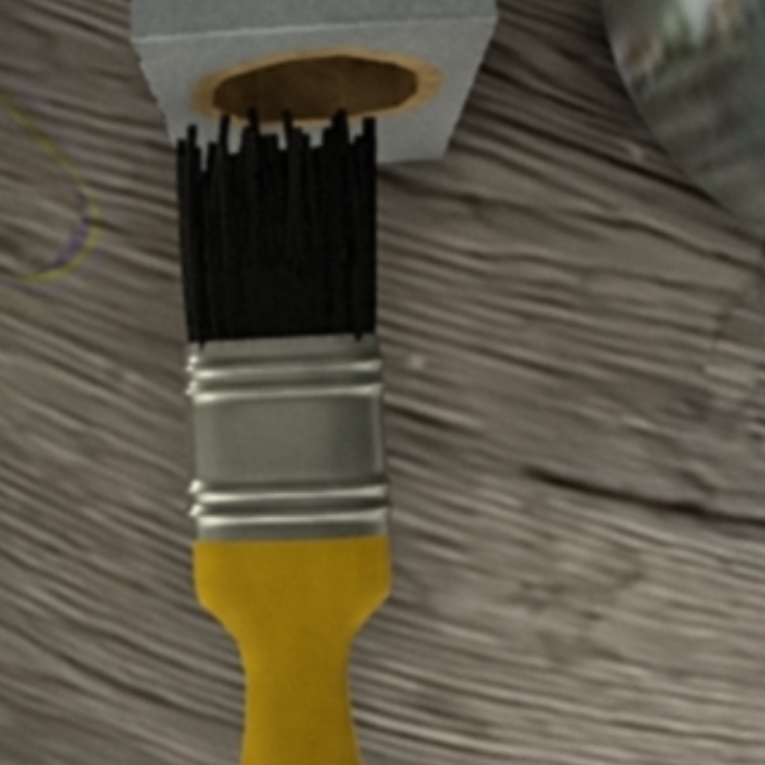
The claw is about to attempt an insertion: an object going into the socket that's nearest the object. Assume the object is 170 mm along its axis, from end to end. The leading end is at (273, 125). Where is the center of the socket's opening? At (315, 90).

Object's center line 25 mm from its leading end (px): (280, 298)
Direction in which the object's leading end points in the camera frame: [-0.04, -0.95, 0.31]
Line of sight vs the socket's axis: 66°
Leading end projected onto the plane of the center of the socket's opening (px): (271, 85)
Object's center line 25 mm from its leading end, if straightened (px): (283, 297)
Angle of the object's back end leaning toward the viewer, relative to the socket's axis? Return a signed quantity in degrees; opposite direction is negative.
0
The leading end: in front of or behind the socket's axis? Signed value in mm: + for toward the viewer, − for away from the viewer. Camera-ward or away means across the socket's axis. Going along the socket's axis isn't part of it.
2.7
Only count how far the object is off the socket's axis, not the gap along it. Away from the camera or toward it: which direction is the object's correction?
Away from the camera.
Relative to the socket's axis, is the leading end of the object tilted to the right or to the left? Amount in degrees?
Right, 1°
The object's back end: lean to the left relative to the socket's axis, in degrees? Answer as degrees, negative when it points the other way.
1
